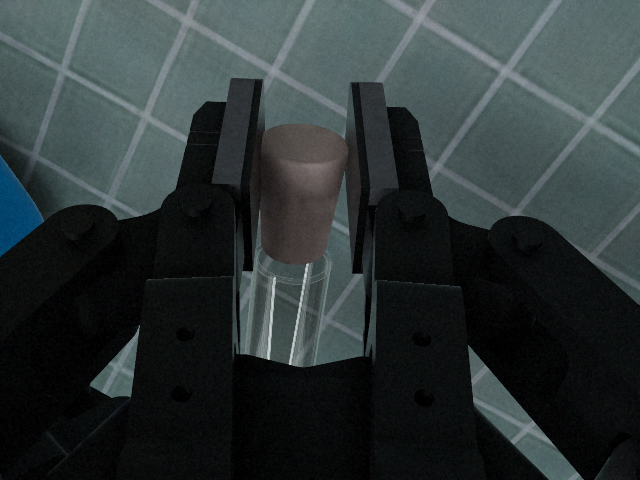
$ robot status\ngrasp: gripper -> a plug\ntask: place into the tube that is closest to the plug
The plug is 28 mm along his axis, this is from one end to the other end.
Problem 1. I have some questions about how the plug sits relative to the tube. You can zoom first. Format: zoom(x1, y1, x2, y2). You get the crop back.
zoom(200, 90, 430, 320)
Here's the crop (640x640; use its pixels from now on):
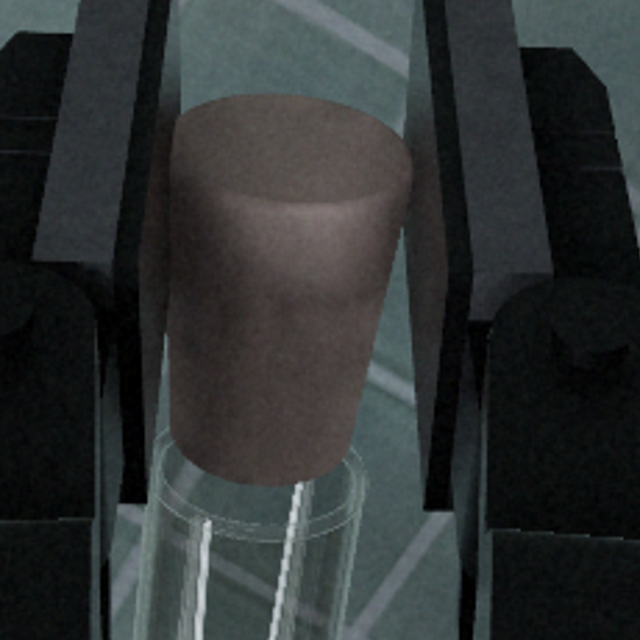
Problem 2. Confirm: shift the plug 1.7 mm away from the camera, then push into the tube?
No. Swing the plug's rear end 3 degrees away from the camera, pivoting on its leading end. Then make that move, and push it straight in.
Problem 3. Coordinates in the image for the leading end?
(259, 435)
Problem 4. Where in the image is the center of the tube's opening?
(258, 466)
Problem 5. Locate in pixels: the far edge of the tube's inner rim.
(264, 415)
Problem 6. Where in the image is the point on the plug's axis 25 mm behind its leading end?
(287, 174)
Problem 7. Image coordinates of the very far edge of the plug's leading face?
(266, 385)
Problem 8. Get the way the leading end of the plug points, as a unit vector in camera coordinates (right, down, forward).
[-0.11, 0.82, 0.57]
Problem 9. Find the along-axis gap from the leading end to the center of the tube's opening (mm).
4.3 mm
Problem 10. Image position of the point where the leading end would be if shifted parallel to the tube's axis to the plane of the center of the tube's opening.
(254, 477)
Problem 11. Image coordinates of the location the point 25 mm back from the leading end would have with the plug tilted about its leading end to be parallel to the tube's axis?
(293, 168)
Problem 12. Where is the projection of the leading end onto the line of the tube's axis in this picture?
(263, 425)
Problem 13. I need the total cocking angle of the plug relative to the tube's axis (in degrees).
3 degrees
